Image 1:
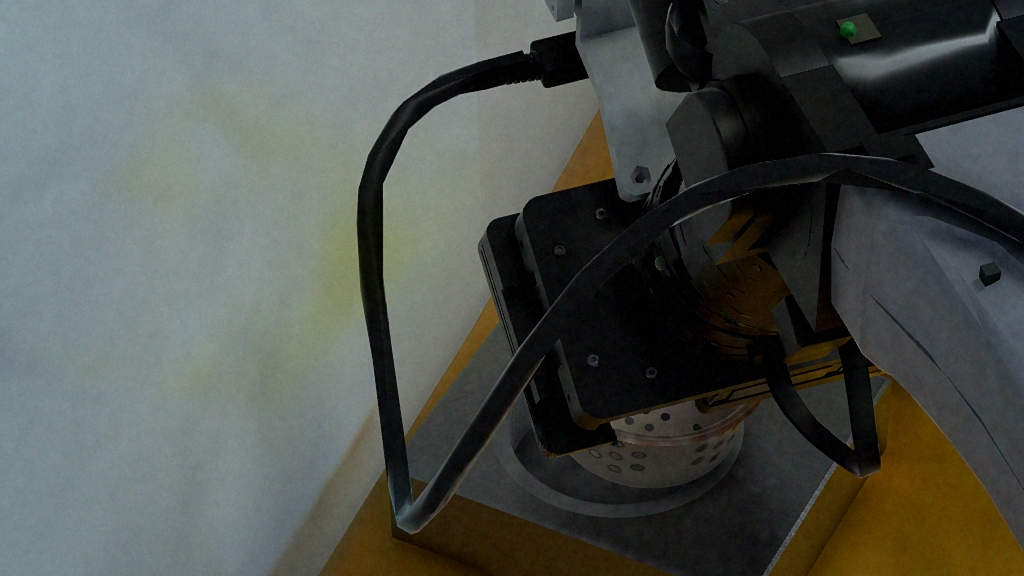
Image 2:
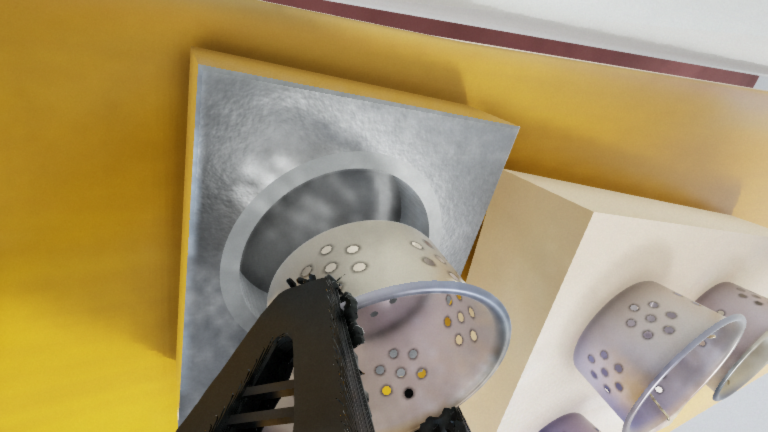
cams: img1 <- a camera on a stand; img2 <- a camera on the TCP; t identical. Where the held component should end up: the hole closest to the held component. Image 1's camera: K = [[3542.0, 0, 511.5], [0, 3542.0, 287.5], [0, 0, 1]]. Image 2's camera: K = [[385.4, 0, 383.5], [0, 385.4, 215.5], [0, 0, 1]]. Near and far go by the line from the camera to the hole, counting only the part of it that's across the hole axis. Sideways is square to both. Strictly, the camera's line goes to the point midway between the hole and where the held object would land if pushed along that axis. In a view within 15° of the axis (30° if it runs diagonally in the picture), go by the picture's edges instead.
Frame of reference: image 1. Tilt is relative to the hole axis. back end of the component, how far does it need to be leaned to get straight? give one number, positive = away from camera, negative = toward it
+9°
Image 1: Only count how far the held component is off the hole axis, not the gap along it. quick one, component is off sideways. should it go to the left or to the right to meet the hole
to the left
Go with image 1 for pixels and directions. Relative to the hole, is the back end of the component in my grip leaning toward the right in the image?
Yes
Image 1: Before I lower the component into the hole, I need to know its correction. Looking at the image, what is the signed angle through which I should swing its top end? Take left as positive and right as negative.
4°
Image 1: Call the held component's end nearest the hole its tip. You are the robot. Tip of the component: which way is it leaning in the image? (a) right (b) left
b
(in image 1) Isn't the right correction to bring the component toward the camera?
Yes
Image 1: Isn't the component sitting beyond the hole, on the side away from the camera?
Yes
